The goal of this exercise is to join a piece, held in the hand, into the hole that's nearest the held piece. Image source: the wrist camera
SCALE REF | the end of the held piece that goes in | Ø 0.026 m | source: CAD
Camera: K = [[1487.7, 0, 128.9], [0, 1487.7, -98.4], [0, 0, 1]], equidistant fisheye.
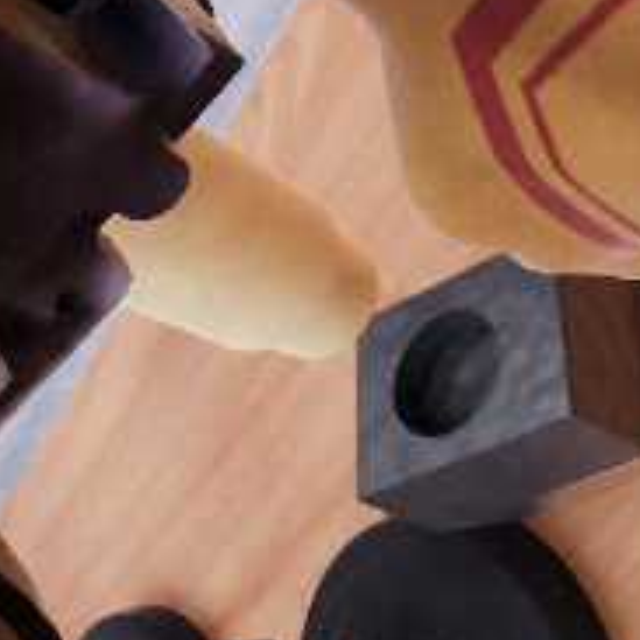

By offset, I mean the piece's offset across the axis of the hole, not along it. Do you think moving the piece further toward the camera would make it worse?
No

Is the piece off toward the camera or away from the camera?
away from the camera

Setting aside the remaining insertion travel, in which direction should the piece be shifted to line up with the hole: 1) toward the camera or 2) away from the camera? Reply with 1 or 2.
1

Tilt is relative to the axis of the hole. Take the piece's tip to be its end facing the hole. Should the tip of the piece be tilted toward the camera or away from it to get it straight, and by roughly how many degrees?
Toward the camera, 17°

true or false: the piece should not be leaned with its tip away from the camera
true

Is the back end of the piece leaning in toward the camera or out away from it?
toward

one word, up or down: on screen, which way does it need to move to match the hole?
down

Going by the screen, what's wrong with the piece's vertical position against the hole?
It's high

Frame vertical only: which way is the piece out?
Toward the top
